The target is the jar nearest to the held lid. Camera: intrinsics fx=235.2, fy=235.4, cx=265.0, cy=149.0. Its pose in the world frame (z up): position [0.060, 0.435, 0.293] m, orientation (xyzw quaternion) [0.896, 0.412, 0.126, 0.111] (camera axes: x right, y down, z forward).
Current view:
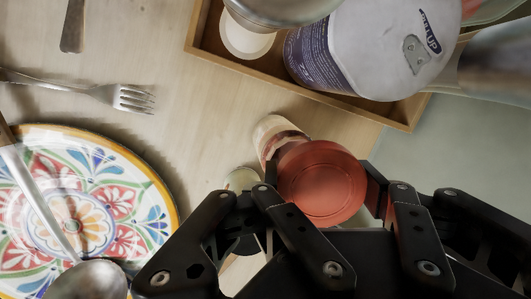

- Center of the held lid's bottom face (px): (316, 179)
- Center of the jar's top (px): (295, 166)
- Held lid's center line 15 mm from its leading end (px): (321, 192)
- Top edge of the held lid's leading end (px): (320, 139)
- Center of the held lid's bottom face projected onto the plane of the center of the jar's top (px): (297, 155)
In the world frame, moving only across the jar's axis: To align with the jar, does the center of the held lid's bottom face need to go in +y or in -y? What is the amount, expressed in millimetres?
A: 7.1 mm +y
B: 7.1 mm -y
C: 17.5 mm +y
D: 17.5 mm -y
B
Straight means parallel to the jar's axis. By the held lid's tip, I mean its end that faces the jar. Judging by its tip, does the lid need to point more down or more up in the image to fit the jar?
down
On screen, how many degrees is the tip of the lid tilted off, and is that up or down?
4.7°, up
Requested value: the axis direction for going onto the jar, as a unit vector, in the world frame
[0.00, 0.00, -1.00]
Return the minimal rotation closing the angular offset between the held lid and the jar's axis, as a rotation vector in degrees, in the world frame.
[-9, 1, 0]
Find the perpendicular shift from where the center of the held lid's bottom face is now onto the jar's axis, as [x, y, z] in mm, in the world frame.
[6.5, -7.1, 0.0]
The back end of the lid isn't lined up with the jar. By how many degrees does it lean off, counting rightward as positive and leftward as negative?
-8.0°
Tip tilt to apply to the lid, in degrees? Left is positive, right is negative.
+8.0°
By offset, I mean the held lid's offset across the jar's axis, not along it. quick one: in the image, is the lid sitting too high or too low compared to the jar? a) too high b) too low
a
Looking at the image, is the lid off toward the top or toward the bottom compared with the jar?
It's off toward the top of the image.
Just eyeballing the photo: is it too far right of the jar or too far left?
It's too far right.
